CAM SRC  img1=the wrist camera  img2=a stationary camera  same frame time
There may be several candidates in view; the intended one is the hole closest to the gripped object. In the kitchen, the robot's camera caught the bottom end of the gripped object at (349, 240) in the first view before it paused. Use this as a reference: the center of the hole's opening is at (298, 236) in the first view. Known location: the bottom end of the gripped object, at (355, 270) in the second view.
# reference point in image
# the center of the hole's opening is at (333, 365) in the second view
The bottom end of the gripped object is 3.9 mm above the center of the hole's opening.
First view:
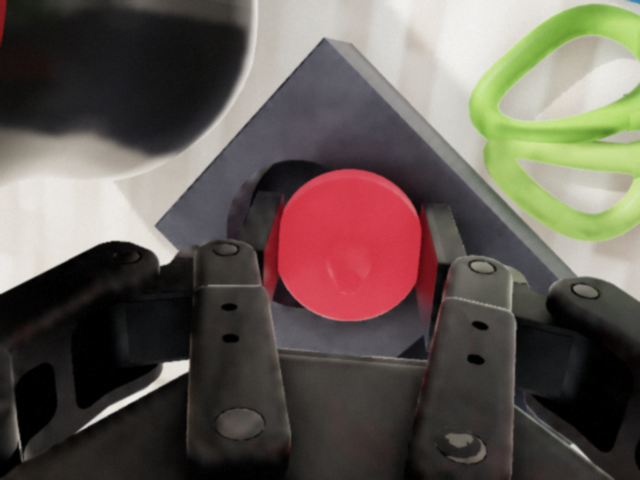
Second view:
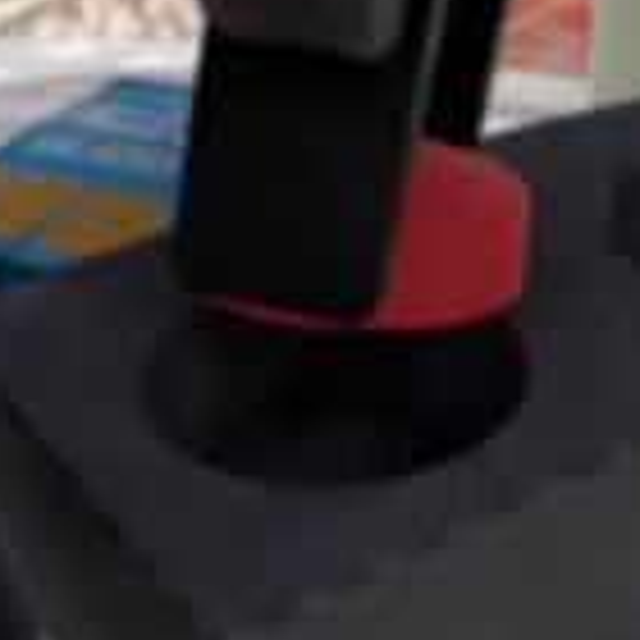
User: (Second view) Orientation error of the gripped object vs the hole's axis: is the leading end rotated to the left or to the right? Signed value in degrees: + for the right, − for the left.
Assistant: -4
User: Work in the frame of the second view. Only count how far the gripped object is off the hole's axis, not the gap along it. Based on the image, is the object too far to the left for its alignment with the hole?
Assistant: No
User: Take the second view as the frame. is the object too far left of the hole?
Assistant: no
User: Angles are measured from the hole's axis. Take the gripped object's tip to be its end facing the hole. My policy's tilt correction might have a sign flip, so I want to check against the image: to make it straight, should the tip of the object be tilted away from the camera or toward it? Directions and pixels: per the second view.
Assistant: The tip should be tilted away from the camera.
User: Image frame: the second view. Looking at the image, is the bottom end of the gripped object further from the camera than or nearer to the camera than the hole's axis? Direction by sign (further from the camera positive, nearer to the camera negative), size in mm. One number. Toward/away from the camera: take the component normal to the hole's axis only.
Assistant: 15.0
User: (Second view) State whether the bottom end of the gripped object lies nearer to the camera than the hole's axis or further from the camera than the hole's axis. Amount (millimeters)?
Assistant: 15.0 mm further
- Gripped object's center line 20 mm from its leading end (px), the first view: (348, 263)
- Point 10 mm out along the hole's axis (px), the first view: (289, 244)
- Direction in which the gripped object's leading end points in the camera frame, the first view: [0.05, -0.28, 0.96]
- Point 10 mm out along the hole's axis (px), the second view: (331, 287)
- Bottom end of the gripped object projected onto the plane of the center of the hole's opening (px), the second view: (355, 298)
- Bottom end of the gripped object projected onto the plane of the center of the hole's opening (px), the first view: (351, 236)
